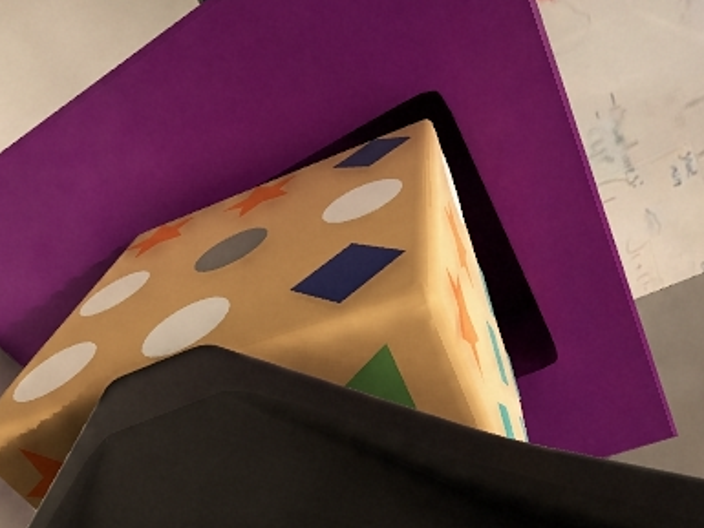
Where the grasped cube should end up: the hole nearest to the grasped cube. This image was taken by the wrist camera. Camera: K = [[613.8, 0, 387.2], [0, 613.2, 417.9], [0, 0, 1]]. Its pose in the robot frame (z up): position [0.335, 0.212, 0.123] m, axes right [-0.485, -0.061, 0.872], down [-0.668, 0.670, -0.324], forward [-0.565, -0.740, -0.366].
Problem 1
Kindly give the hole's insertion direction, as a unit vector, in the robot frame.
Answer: [0.00, -1.00, 0.00]

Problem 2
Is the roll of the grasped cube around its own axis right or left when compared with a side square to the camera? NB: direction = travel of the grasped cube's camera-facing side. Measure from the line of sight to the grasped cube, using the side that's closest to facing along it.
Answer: Left
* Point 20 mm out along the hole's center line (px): (357, 366)
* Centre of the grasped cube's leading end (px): (340, 313)

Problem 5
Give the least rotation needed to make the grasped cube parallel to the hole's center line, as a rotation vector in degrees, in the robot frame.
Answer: [-2, 0, 1]
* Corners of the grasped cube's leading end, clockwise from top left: (136, 233), (429, 114), (515, 381), (281, 446)

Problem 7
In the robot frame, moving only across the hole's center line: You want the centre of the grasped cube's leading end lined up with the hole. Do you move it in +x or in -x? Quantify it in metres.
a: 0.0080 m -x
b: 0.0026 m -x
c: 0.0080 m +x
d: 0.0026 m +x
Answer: b

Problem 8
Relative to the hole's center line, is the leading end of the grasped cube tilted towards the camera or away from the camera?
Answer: Away
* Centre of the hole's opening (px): (367, 307)

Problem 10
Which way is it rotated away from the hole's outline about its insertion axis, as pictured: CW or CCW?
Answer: CW
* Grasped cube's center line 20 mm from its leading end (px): (329, 372)
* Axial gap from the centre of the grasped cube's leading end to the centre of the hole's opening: 0.0027 m
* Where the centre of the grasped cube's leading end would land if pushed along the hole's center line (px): (342, 306)
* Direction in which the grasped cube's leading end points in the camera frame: [0.03, -0.65, 0.76]
